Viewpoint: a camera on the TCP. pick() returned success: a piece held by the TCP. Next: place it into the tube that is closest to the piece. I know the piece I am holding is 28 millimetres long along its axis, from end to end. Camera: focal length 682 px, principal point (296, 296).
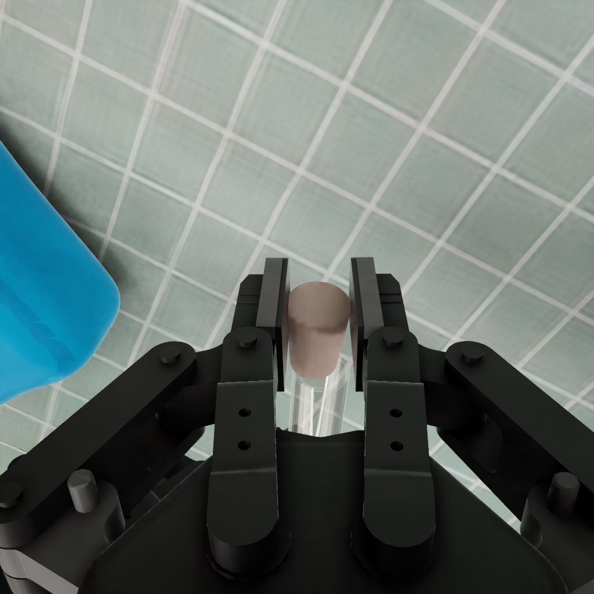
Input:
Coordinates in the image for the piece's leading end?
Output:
(313, 361)
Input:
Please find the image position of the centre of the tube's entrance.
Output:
(321, 368)
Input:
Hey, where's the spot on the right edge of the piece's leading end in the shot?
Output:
(337, 364)
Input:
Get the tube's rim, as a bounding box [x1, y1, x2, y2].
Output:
[295, 350, 346, 387]
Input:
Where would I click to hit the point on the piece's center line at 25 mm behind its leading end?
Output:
(318, 309)
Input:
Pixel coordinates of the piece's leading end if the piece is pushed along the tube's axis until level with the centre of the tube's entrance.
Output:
(312, 366)
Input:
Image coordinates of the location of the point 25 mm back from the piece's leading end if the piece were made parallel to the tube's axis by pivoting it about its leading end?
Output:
(318, 302)
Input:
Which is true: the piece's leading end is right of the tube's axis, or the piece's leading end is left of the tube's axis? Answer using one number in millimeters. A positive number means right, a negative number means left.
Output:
-2.9
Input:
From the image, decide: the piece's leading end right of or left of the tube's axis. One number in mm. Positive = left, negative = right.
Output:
2.9
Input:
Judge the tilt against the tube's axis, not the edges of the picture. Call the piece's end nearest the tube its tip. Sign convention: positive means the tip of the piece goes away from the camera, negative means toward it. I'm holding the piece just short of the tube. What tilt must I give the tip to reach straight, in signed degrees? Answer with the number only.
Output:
-7
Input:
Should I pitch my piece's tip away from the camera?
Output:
No.
